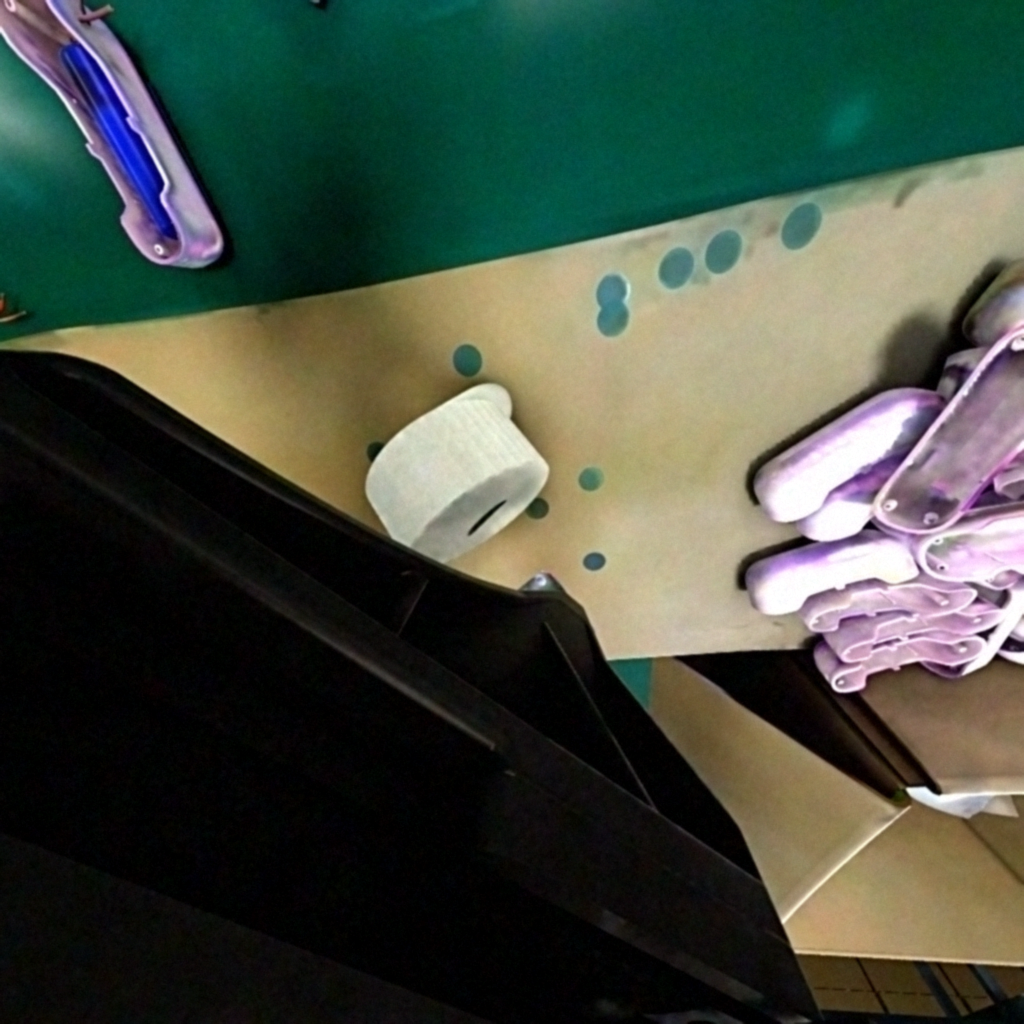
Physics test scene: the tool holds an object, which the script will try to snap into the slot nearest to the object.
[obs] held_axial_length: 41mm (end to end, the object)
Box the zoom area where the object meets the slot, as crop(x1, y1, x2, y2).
crop(440, 470, 580, 610)
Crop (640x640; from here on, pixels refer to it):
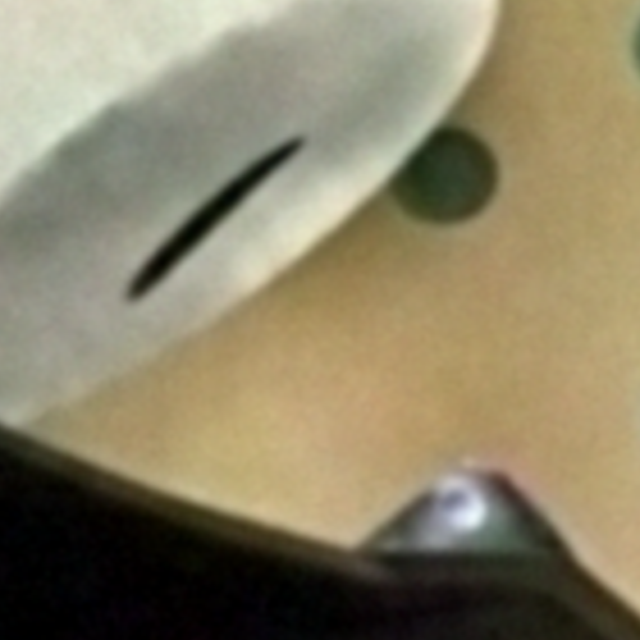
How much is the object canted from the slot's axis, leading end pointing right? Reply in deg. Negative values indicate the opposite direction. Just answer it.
0
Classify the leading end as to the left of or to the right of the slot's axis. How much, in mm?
0 mm
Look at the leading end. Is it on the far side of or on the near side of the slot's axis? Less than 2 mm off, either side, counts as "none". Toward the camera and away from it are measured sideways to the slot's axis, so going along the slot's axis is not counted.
near side
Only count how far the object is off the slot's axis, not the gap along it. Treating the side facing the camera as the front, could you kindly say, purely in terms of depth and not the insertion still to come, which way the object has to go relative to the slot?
Toward the back
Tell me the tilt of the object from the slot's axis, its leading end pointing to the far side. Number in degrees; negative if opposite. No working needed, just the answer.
-1
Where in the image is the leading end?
[401, 510]
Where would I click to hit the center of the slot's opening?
[200, 225]
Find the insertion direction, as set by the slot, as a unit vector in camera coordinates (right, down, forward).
[-0.58, -0.77, 0.25]
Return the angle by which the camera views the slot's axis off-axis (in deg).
73
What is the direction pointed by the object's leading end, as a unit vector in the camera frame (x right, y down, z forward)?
[-0.59, -0.77, 0.23]
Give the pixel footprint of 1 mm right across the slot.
10.5
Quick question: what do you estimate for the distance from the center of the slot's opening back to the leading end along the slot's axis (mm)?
33
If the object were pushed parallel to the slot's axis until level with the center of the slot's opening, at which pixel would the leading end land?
[190, 218]
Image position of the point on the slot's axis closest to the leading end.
[406, 509]
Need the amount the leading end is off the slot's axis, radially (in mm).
4
